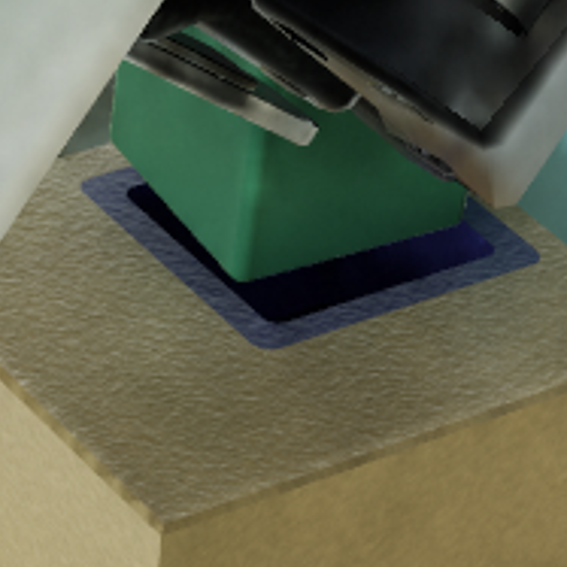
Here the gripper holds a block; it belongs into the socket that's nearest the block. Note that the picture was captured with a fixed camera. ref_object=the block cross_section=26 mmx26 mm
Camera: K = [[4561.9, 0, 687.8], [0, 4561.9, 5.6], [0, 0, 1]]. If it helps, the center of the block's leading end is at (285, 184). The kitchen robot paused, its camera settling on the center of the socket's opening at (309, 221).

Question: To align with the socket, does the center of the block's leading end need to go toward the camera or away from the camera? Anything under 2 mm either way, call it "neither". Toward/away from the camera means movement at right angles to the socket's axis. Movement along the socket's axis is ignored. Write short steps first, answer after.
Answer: Bottom at (285, 184), socket at (309, 221)
Gap along the axis ≈ 3.1 mm
Pushed straight in, it lands at (282, 210)
Its miss has a component of 8.3 px away from the camera
Scale that way ≈ 5.56 px/mm
Offset = 8.3 / 5.56 = 1.5 mm
Answer: neither
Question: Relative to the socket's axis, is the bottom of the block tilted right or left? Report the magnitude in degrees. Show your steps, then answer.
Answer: Bottom at (285, 184)
10 mm back along its center line: (296, 100)
If it were straight, that would be at (292, 96)
The difference has a component of 4.7 px right
At about 10.44 px/mm, that's 4.7 / 10.44 = 0.5 mm
Its rear end leans asin(0.5 / 10) = 3° that way, so its bottom points left
Answer: 3° left
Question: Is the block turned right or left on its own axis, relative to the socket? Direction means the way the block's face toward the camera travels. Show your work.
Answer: Across its bottom, its midline runs from (168, 214) to (398, 155)
Matched to the socket, that would run from (172, 218) to (394, 151)
So it's rolled about 3° left
Answer: left
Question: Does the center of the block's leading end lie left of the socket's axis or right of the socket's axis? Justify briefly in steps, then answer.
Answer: Bottom at (285, 184), socket at (309, 221)
Gap along the axis ≈ 3.1 mm
Pushed straight in, it lands at (282, 210)
Its miss has a component of 27.9 px left
Scale that way ≈ 10.29 px/mm
Offset = 27.9 / 10.29 = 2.7 mm
Answer: left
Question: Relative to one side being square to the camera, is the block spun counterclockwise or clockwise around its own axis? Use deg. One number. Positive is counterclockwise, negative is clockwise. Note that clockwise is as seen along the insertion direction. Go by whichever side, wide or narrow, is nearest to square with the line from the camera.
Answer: 35
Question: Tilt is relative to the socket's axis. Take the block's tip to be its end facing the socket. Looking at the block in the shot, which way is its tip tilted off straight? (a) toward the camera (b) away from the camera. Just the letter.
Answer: b
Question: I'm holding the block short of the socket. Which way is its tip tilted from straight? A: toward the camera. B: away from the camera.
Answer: B
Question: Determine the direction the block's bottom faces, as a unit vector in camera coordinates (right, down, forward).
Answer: [-0.16, 0.83, 0.54]
